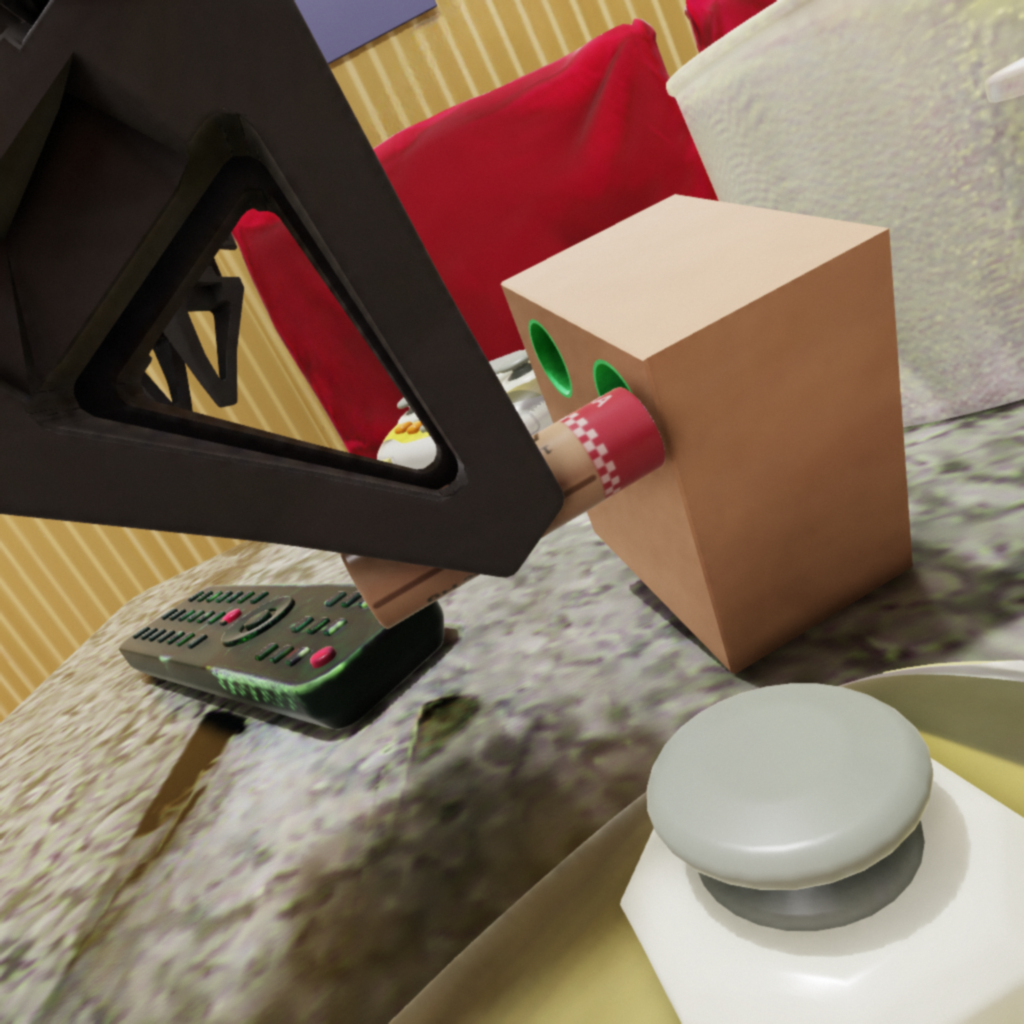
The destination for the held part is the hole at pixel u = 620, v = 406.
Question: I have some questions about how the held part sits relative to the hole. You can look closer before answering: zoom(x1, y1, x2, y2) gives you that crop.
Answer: zoom(490, 310, 780, 600)
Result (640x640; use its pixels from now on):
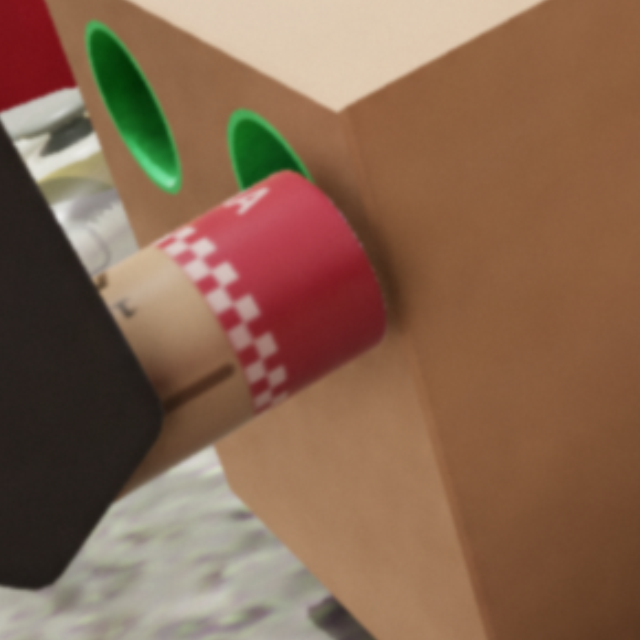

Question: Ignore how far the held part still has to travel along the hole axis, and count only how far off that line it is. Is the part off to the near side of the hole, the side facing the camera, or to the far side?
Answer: near

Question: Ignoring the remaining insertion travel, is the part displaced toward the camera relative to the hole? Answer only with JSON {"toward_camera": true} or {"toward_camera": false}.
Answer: {"toward_camera": true}

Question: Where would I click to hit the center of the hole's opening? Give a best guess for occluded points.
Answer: [287, 212]

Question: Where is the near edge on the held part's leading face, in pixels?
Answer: [376, 234]

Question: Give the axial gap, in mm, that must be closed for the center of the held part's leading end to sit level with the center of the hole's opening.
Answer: 1.4 mm

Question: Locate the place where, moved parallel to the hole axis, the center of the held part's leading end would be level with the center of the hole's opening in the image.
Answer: [361, 240]

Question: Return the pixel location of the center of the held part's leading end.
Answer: [344, 249]

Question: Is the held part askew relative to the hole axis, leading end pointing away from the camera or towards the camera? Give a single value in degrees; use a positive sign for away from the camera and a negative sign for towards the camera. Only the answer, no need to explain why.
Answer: 0

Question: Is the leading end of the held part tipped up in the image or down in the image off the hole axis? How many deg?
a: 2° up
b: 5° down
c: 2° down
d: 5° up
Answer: a

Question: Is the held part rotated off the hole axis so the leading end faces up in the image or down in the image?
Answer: up

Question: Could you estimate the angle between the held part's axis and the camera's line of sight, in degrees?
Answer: 71°

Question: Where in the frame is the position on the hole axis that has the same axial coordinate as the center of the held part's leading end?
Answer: [271, 220]

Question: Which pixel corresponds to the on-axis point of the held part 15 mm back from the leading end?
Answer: [164, 354]
